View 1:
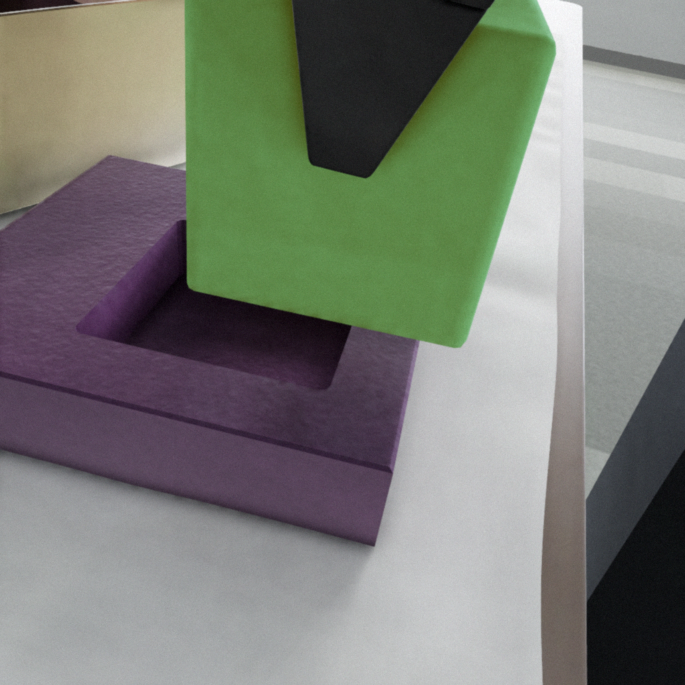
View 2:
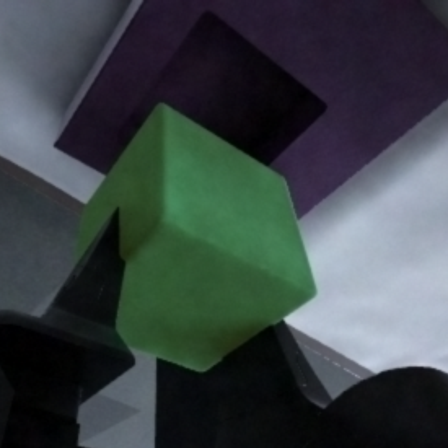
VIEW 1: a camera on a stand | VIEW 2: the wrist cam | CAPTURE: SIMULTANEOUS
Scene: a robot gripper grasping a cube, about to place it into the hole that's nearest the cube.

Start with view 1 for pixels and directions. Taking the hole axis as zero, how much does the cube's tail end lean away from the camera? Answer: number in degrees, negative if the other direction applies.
+1

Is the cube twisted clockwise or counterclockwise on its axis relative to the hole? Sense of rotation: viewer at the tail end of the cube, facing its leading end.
counterclockwise

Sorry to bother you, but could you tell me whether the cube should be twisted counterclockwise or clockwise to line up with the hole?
Clockwise

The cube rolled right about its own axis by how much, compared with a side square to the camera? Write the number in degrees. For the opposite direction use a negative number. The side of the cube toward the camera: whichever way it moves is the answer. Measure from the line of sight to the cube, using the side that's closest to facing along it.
-6

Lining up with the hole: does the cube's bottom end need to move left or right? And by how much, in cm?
left, 2.56 cm

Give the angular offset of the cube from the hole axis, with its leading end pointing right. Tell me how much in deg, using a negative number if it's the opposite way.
-1

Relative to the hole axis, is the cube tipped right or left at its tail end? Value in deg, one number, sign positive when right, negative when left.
+1

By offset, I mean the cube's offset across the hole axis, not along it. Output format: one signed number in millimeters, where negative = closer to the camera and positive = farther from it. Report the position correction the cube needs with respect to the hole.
5.2

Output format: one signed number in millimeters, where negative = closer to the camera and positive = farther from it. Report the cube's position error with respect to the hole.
-5.2
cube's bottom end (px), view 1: (346,256)
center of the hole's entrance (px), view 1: (242,291)
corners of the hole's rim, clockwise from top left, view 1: (179,218), (375,260), (328,392), (70,331)
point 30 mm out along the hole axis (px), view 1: (245,184)
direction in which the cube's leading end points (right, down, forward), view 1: [-0.14, 0.79, 0.59]
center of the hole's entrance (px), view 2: (217,123)
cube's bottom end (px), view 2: (180,192)
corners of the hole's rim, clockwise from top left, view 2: (206,7), (330,106), (225,206), (112,139)
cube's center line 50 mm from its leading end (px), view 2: (184,288)
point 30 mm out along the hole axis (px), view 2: (224,168)
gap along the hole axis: 1.64 cm
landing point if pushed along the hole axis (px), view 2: (179,169)
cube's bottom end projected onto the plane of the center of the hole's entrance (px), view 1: (338,311)
